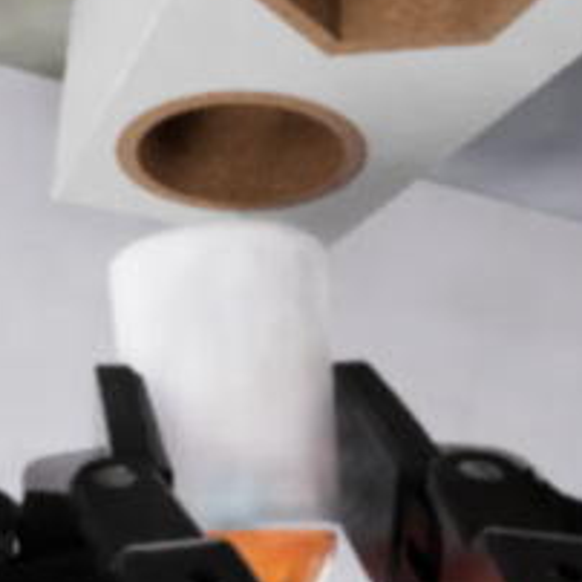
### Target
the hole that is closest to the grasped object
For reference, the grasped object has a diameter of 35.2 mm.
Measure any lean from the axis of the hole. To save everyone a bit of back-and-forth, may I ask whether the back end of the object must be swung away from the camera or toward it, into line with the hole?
Toward
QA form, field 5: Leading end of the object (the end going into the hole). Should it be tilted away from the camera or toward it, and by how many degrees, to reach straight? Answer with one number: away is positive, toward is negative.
4.7°
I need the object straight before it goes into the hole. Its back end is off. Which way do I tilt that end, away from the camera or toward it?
Toward the camera.
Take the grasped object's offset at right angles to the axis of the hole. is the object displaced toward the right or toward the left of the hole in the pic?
toward the left
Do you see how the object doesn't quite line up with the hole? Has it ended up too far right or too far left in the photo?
It's ended up too far left.
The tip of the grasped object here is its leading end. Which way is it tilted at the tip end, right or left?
left
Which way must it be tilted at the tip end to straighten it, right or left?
right
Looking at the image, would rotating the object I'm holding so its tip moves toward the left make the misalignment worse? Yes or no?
Yes
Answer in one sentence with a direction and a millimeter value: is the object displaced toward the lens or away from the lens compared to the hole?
It is displaced 7 mm toward the lens.
